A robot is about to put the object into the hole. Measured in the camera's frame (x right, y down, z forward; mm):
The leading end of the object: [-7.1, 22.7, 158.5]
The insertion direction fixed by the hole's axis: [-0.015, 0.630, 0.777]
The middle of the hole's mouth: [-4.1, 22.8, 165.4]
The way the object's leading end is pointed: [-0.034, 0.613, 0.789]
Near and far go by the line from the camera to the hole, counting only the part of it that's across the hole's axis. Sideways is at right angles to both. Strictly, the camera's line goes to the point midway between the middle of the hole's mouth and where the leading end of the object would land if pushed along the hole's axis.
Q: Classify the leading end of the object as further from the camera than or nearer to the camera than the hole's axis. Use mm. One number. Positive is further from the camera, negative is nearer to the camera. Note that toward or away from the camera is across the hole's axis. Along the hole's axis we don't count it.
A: -4.1

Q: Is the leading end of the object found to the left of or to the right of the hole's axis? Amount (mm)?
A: 3.2 mm left

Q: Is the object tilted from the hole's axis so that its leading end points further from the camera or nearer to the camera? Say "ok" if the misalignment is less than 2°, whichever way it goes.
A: ok

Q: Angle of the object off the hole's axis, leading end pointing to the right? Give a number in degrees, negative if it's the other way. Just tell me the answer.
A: -1
